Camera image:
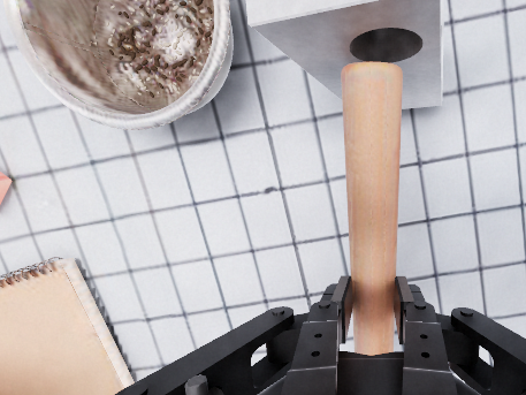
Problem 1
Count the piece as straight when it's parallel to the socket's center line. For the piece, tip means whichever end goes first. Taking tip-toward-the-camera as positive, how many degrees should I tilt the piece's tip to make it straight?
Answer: -13 degrees

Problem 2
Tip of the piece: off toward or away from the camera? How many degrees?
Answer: Toward, 13°

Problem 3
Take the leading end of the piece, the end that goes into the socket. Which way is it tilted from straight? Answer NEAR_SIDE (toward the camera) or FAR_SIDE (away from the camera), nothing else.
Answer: NEAR_SIDE

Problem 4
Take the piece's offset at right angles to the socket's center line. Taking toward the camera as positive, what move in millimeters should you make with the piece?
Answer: 5 mm

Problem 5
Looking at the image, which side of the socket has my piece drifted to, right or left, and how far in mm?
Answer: Left, 6 mm

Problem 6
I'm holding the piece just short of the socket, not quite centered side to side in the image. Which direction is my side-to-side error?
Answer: Leftward.

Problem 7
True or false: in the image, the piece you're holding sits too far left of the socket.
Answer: True
